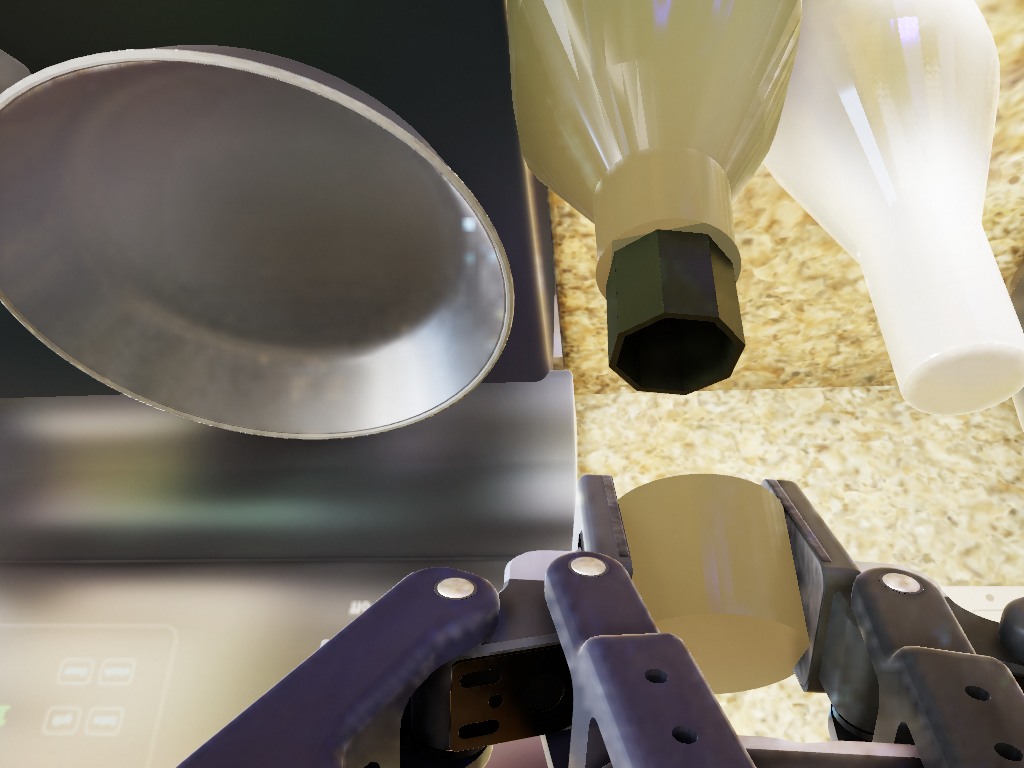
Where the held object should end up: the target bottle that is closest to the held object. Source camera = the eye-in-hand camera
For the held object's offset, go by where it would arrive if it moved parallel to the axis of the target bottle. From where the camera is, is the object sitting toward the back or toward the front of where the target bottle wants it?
back
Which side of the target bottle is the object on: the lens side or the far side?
the far side
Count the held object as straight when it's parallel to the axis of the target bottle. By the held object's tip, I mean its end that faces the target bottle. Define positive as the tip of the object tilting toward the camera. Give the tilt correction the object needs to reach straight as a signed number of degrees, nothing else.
3.7
